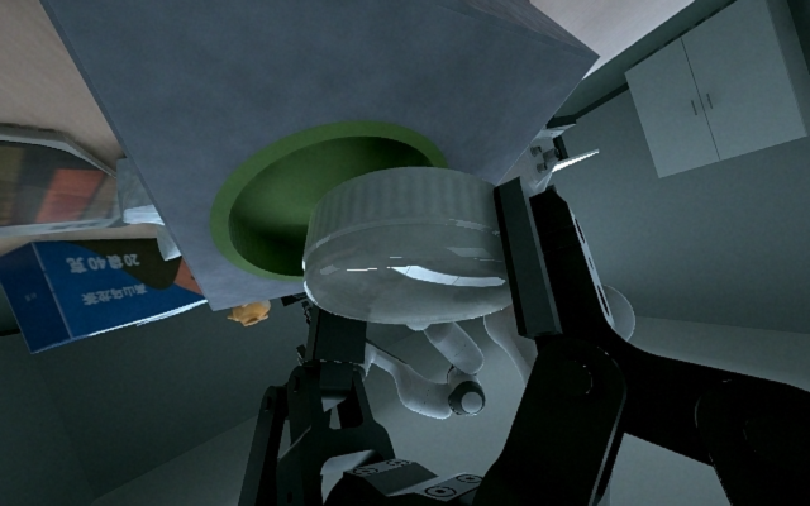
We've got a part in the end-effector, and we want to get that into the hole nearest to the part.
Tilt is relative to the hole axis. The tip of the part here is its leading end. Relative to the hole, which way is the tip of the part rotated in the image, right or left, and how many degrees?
Right, 22 degrees

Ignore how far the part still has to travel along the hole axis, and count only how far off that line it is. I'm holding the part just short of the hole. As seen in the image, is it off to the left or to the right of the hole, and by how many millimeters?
To the right, 20 mm
